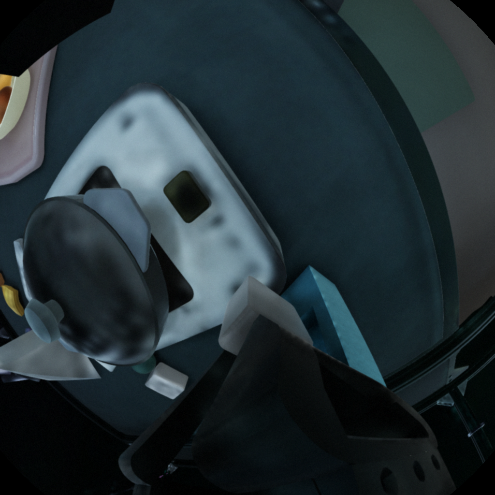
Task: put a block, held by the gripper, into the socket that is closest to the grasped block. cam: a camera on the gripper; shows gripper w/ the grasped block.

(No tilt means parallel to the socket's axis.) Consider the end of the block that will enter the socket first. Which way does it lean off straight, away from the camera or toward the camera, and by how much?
Away from the camera, 2°

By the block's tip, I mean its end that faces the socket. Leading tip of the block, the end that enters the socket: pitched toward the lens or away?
Away

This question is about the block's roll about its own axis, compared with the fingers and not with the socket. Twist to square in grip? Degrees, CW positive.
+9°

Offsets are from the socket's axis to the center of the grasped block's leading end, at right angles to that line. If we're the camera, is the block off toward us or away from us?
toward us

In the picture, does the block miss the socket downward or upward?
It misses downward in the picture.

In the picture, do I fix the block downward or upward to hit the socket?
Fix it upward in the picture.

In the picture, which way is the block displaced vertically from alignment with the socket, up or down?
Down

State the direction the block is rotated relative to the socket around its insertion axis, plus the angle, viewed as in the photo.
counterclockwise, 10°

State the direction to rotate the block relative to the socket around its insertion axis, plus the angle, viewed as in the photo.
clockwise, 10°
